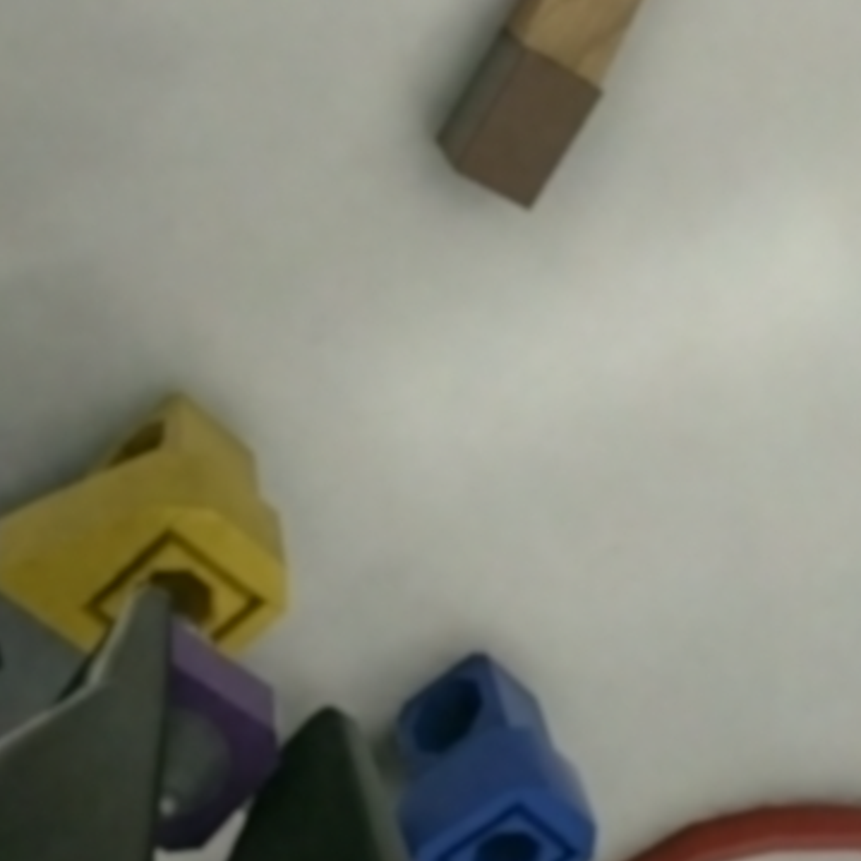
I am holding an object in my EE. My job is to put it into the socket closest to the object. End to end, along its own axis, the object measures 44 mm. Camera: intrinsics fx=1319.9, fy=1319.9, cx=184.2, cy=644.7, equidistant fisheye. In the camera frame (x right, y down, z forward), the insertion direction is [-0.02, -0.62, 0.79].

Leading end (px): (177, 631)
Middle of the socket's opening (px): (172, 605)
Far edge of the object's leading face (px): (177, 651)
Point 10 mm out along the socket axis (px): (173, 647)
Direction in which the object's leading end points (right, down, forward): [0.03, -0.44, 0.90]
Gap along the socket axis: 15.2 mm
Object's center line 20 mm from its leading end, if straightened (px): (179, 729)
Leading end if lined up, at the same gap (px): (173, 670)
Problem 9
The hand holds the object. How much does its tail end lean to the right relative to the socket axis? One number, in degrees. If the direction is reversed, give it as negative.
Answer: -3
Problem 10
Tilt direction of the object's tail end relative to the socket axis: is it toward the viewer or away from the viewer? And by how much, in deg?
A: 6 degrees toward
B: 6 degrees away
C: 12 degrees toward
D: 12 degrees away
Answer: C
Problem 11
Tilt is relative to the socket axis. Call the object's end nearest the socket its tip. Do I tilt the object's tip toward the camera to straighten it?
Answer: Yes.
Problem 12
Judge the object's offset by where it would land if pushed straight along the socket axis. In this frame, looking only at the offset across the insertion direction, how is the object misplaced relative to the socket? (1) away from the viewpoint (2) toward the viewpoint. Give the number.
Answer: 2
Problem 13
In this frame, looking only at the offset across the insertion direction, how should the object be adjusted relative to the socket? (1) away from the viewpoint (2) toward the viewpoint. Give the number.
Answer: 1
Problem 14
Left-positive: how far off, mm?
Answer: -0.6 mm
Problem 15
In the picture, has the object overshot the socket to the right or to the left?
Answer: It has overshot to the right.
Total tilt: 12 degrees
